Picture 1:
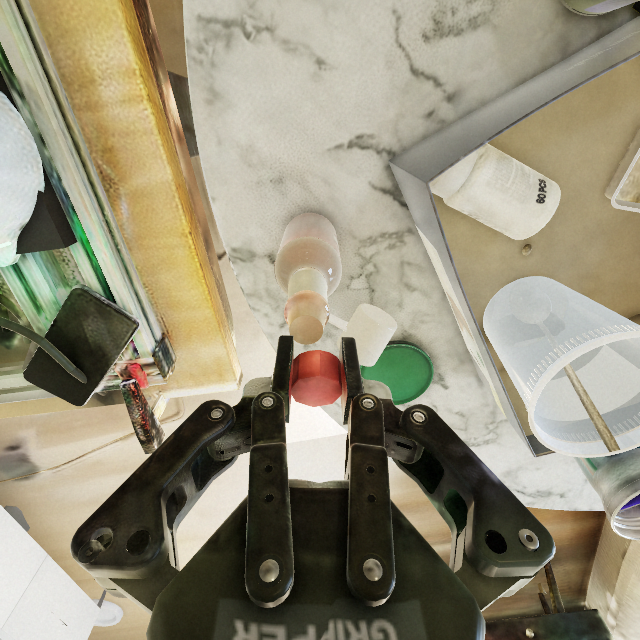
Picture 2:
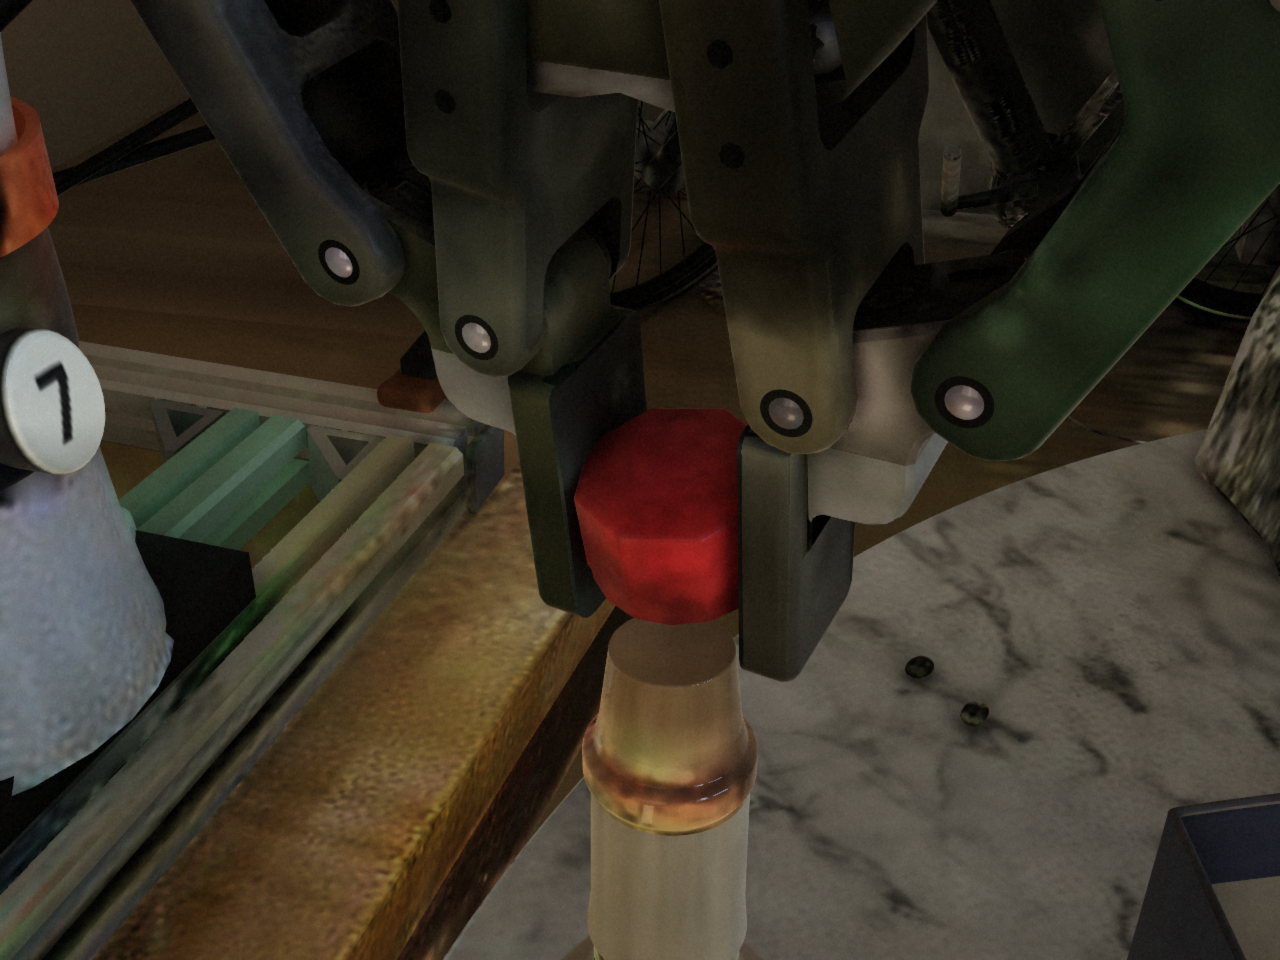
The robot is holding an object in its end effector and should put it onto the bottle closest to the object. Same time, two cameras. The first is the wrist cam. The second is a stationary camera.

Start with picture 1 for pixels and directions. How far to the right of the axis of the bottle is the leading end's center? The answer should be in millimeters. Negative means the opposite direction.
+5
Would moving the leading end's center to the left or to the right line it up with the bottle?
Left
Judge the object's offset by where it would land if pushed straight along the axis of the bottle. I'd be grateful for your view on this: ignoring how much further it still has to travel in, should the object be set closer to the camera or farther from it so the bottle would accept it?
closer
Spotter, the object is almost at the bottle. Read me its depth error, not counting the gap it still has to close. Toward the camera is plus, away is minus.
-8 mm
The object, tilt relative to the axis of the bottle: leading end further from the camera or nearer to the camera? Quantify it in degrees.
15° nearer
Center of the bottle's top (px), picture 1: (306, 330)
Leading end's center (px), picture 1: (316, 367)
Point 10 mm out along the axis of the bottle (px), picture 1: (305, 340)
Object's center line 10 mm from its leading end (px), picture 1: (316, 383)
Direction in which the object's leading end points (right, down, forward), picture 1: [0.00, -0.68, 0.73]
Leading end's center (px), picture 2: (685, 552)
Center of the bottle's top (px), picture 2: (672, 646)
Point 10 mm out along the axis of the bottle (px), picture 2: (673, 588)
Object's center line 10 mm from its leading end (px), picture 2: (678, 496)
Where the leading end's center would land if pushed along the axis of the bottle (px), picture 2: (682, 687)
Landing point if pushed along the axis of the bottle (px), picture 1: (316, 342)
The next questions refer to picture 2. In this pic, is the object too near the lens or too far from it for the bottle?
Too near
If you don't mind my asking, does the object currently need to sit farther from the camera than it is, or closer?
farther
